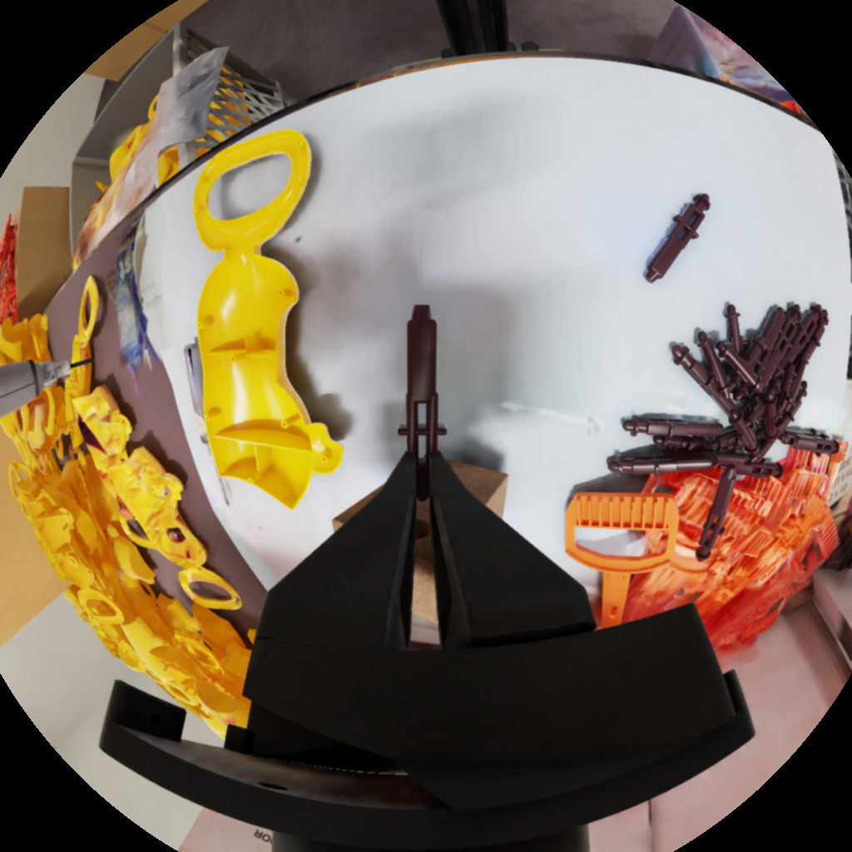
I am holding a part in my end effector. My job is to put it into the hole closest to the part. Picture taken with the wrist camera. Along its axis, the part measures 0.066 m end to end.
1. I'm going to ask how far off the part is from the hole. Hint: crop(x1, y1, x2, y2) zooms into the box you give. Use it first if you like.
crop(300, 390, 530, 620)
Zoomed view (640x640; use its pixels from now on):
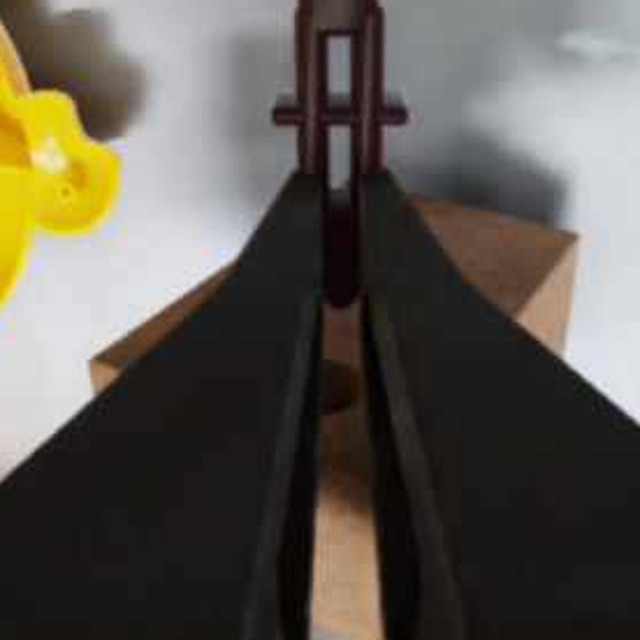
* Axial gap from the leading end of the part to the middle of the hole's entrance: 15 mm
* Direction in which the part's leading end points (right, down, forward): [0.00, 0.94, 0.35]
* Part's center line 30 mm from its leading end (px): [339, 83]
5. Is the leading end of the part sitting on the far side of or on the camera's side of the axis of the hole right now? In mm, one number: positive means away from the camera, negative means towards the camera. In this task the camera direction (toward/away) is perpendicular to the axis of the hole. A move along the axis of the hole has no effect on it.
-3
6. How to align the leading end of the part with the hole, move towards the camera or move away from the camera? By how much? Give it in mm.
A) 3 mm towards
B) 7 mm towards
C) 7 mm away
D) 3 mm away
D
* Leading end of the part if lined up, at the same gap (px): [318, 294]
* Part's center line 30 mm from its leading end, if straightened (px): [341, 83]
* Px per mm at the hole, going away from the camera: 4.4
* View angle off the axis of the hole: 52 deg
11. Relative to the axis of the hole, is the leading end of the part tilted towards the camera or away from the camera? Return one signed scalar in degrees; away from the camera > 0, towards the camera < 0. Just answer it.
0
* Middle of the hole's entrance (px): [319, 386]
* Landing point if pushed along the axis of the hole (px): [340, 398]
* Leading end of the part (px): [340, 306]
